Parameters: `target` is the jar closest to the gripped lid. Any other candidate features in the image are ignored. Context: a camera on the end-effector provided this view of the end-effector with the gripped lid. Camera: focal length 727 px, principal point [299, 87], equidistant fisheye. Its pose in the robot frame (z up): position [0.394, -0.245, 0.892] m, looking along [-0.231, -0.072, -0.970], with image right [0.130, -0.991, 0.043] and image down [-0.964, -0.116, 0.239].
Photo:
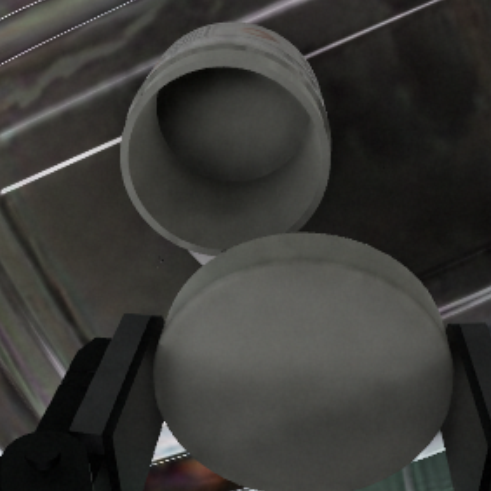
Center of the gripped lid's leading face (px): [304, 358]
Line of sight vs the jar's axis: 20°
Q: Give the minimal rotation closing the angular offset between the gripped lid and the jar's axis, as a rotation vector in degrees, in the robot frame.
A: [4, 0, 0]
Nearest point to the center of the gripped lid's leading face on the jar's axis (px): [213, 230]
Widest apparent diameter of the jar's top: 211 px
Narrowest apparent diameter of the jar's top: 197 px
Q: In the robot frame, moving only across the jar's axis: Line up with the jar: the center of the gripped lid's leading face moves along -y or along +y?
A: +y
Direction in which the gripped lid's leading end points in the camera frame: [0.03, -0.24, 0.97]
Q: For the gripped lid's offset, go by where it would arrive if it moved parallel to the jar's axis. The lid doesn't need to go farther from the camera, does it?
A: No, it doesn't.
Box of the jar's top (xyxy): [120, 59, 329, 256]
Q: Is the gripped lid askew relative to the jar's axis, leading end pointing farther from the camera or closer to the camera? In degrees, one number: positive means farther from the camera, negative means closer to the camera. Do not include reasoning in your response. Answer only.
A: 0
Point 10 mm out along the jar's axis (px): [221, 179]
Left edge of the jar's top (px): [119, 159]
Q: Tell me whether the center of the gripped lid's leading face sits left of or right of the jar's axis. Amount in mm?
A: 16.5 mm right
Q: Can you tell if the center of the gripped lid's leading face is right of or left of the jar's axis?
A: Right
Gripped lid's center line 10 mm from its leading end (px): [303, 390]
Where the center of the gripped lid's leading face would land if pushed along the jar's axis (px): [296, 272]
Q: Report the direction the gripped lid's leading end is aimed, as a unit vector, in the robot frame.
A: [0.01, -0.07, -1.00]
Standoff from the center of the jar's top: 34.6 mm
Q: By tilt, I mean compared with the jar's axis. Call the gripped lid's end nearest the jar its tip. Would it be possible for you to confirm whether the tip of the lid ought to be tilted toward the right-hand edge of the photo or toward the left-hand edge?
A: It ought to be tilted toward the left-hand edge.
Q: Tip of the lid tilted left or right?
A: Right
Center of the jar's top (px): [224, 162]
